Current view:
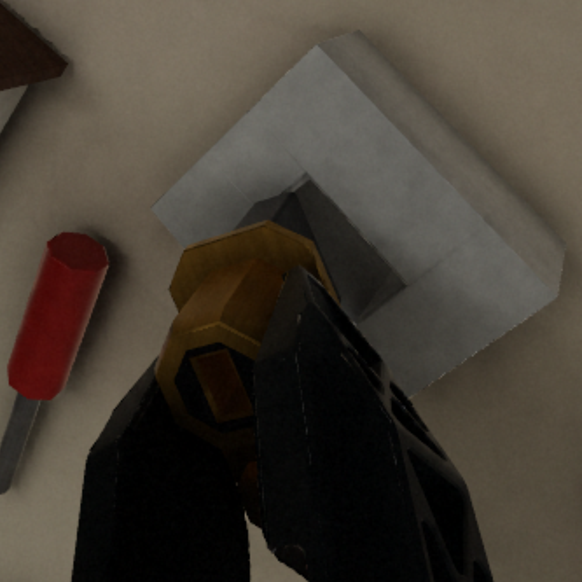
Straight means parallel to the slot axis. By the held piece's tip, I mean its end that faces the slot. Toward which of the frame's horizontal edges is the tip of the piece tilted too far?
Toward the top edge

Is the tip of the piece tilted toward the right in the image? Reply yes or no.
no

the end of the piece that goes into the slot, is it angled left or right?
left

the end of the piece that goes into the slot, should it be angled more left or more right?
right

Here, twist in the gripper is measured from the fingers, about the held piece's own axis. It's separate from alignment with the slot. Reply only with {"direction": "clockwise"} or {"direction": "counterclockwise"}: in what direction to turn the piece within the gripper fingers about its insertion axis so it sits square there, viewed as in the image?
{"direction": "counterclockwise"}

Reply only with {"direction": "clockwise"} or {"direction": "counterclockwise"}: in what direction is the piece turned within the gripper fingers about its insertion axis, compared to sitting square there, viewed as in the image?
{"direction": "clockwise"}

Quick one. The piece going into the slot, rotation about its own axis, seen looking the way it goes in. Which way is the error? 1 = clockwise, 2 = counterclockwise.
1

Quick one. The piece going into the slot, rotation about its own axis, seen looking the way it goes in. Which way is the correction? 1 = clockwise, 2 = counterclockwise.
2

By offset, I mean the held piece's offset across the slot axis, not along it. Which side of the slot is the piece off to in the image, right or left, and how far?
Left, 6.2 mm
